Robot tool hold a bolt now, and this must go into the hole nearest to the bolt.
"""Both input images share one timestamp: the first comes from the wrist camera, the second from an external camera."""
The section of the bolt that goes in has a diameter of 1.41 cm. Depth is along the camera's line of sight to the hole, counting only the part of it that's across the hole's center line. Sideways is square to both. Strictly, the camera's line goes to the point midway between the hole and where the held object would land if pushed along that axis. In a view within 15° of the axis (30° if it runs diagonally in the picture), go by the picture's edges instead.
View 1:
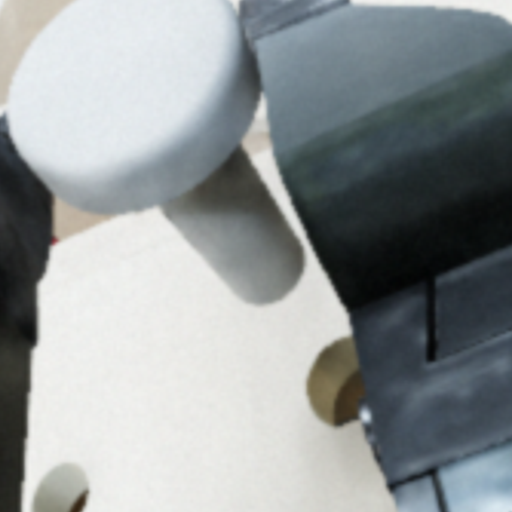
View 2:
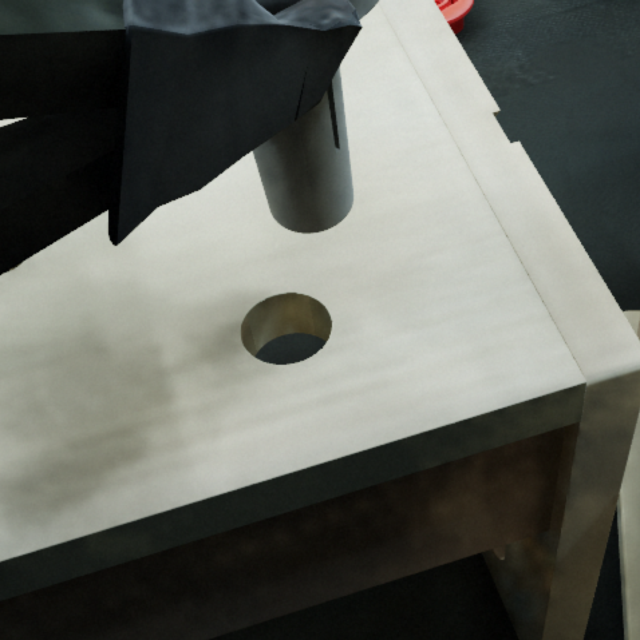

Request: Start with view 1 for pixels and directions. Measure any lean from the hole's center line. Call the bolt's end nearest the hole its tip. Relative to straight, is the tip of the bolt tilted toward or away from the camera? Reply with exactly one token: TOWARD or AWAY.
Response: AWAY
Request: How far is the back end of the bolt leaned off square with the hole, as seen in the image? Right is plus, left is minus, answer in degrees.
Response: 3°
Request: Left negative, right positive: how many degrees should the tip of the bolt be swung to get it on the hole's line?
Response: 3°
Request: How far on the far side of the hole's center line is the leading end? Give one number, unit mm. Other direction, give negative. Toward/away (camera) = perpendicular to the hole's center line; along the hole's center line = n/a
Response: 8.2
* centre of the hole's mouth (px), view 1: [349, 380]
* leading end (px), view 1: [267, 267]
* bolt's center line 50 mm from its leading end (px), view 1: [135, 87]
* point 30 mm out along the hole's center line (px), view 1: [274, 299]
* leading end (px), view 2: [311, 201]
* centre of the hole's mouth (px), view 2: [286, 327]
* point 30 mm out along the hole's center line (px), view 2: [260, 207]
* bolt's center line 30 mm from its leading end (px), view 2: [283, 59]
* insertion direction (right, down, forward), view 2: [0.09, 0.59, 0.80]
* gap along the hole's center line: 26.9 mm
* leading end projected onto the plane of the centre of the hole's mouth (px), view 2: [329, 308]
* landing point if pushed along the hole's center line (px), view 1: [332, 339]
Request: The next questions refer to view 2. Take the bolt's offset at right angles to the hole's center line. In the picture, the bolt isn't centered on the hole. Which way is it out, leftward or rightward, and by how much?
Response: Rightward, 8.2 mm
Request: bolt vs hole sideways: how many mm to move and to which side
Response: 8.2 mm, left
